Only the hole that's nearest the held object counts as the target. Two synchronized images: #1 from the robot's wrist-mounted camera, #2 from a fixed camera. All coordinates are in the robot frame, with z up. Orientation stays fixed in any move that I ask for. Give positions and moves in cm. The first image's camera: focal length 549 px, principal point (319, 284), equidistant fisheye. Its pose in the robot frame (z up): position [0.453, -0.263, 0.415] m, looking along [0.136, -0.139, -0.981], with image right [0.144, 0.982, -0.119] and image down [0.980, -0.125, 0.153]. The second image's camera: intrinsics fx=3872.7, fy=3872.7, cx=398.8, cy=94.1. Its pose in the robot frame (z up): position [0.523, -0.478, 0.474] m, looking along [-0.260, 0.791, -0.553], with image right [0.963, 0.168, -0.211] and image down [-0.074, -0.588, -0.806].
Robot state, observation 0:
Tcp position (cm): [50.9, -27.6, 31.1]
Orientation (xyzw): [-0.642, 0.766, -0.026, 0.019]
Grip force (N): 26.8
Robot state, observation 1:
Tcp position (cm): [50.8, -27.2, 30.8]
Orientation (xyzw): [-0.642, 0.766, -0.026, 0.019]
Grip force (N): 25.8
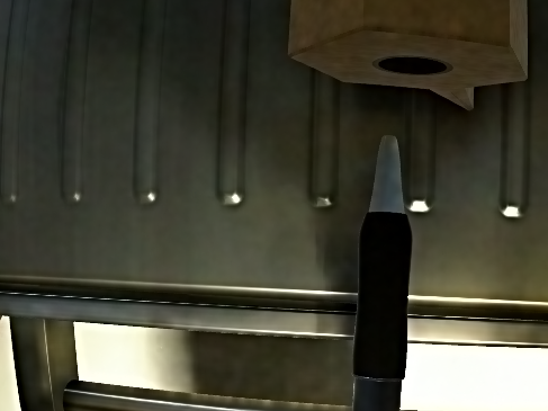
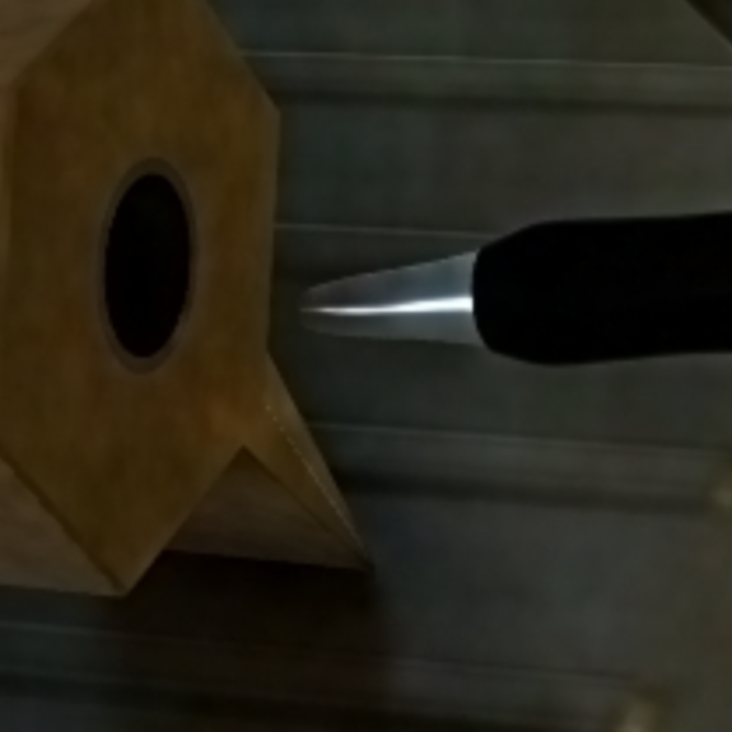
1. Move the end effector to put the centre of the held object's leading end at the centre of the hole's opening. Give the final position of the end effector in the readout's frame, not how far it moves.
[49.4, -26.5, 30.8]
